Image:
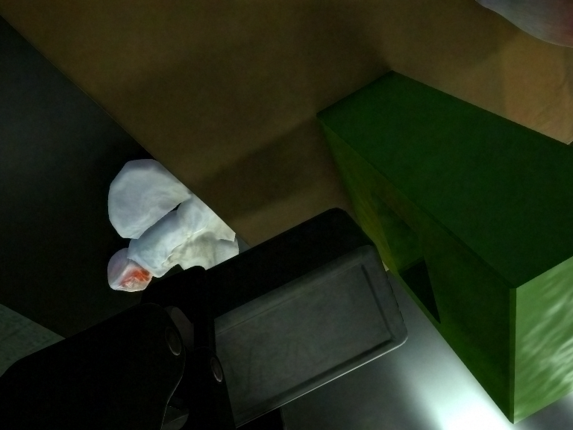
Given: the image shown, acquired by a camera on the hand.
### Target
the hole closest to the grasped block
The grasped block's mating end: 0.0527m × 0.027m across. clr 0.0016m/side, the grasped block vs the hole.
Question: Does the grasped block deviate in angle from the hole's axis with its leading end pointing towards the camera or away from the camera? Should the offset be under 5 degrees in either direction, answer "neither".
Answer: neither
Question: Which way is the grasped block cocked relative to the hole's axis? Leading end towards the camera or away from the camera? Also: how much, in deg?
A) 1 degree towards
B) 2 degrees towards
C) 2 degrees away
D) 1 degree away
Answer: C
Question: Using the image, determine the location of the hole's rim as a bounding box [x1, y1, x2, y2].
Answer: [367, 184, 442, 328]
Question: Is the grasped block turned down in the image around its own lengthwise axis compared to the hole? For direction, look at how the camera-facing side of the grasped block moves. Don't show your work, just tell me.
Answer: no
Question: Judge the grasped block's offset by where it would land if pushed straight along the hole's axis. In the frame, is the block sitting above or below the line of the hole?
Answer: Above
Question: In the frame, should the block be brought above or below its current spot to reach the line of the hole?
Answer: Below
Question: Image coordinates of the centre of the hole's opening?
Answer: [406, 259]
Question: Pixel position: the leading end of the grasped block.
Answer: [379, 272]
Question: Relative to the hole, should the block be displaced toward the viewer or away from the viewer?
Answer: Away from the viewer
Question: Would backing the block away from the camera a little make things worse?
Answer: No
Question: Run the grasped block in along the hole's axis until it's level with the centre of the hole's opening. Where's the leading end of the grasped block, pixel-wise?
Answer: [407, 256]
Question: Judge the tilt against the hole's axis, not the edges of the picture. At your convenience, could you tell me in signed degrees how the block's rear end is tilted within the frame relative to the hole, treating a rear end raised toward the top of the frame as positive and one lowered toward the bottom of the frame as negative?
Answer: +3°
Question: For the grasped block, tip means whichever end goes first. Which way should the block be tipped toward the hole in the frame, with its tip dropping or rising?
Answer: rising
